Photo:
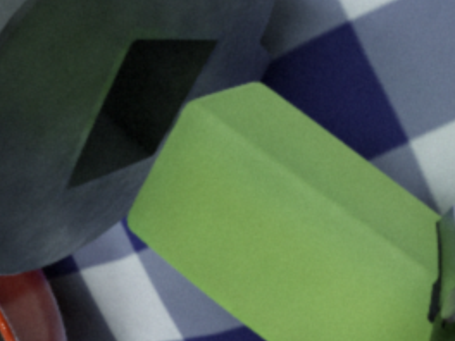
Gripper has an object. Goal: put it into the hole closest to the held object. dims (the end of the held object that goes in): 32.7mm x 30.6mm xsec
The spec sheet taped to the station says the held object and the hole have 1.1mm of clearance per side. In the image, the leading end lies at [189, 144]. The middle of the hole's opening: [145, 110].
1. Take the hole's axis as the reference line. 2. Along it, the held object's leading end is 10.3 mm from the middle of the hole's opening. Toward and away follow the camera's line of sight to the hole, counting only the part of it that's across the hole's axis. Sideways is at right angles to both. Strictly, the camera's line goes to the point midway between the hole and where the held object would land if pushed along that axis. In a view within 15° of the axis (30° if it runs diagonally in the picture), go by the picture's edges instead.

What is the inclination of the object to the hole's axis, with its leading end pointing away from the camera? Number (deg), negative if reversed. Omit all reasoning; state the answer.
-1

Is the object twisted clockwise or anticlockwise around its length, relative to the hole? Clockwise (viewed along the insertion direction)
Anticlockwise

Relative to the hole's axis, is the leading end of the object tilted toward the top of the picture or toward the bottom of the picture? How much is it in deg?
0°

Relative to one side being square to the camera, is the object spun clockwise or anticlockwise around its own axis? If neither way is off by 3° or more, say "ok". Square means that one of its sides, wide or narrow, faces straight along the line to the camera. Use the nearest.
Anticlockwise

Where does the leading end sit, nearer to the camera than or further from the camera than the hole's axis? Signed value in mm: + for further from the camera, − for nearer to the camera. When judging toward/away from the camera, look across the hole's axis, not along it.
5.4

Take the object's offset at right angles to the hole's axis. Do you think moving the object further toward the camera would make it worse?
No

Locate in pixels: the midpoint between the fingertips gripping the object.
[430, 292]

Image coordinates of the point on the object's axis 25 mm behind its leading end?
[284, 218]

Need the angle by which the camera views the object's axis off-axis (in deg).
75

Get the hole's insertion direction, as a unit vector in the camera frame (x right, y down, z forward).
[-0.77, -0.58, 0.27]

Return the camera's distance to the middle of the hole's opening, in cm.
9.5 cm

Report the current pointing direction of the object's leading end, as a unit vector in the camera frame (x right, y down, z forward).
[-0.78, -0.57, 0.26]

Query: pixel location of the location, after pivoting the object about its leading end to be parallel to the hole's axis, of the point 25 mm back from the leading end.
[283, 219]

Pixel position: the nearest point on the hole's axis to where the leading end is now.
[182, 140]

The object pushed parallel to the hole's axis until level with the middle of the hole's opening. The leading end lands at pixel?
[153, 114]
